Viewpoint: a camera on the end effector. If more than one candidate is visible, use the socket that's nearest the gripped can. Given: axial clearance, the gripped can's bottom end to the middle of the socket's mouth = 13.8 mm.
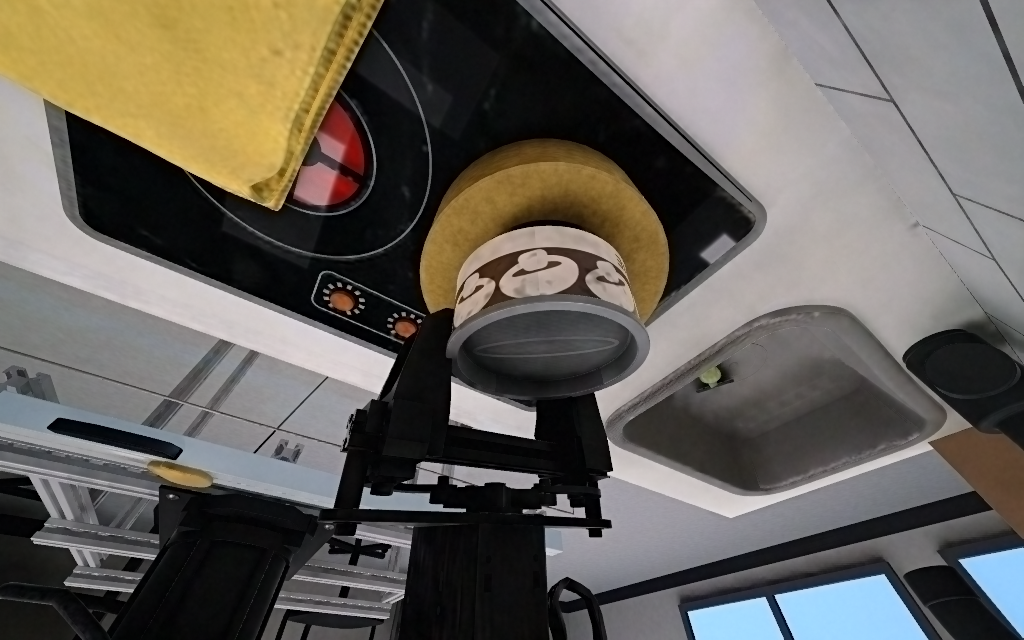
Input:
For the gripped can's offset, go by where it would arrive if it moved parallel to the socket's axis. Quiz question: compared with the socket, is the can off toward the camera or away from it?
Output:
Toward it

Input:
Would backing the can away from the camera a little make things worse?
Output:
No

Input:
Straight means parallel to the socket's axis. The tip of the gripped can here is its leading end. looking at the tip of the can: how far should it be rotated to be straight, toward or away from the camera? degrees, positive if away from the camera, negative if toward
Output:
+14°

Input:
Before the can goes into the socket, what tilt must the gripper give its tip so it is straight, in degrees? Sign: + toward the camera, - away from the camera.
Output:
-14°

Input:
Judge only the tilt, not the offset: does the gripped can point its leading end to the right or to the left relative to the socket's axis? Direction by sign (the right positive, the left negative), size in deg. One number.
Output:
1
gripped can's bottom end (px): (540, 291)
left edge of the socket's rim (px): (469, 299)
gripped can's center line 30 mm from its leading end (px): (546, 360)
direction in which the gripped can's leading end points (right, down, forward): [-0.01, -0.82, 0.57]
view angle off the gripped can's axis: 51°
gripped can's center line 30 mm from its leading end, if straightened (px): (546, 347)
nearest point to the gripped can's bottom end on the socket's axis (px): (545, 311)
